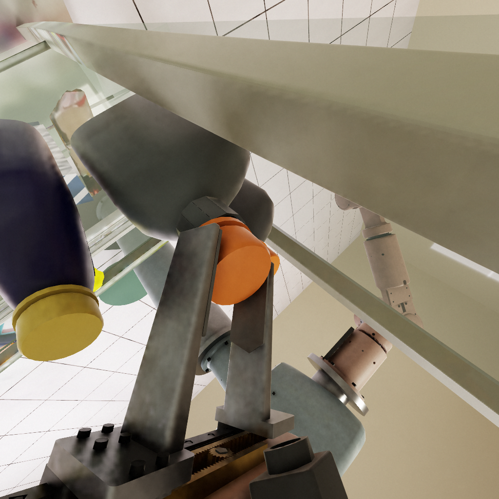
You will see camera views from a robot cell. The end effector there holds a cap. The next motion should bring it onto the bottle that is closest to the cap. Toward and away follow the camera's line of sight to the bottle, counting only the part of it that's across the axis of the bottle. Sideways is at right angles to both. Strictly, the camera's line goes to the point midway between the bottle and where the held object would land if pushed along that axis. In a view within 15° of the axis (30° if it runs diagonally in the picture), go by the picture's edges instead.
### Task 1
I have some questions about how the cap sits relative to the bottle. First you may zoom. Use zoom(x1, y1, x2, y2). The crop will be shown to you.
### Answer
zoom(140, 200, 260, 320)
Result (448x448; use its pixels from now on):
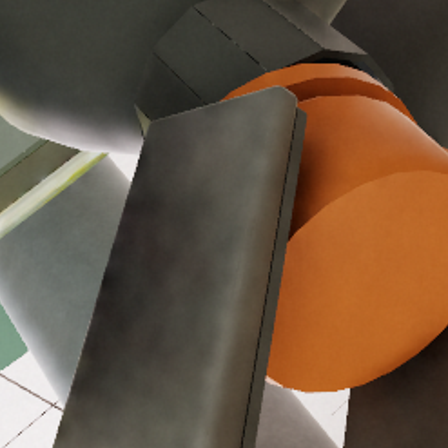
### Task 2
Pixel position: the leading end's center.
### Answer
[292, 186]
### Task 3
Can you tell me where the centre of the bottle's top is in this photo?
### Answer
[307, 152]
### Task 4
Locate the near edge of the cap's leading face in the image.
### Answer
[209, 109]
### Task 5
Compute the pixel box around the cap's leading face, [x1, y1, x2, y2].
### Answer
[158, 63, 407, 295]
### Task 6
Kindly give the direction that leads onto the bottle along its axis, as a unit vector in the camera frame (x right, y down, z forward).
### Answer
[-0.63, -0.54, 0.55]
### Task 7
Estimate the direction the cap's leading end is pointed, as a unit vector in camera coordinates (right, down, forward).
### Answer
[-0.53, -0.52, 0.67]
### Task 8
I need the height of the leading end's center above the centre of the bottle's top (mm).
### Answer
5
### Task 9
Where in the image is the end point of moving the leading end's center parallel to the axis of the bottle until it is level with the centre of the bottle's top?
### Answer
[275, 170]
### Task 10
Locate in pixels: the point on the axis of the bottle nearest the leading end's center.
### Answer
[324, 168]
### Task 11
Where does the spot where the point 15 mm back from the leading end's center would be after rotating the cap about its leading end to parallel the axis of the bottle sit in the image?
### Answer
[345, 238]
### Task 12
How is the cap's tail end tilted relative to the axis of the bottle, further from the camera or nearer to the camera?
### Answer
nearer
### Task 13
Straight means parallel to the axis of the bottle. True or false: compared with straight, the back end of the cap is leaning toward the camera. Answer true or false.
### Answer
true
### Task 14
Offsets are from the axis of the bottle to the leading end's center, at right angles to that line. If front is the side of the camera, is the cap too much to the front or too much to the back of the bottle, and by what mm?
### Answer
Too much to the front, 3 mm.
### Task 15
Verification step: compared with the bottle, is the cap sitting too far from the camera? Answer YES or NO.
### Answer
NO
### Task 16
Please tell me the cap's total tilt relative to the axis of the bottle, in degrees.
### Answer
9
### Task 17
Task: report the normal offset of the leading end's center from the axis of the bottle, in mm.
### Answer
7
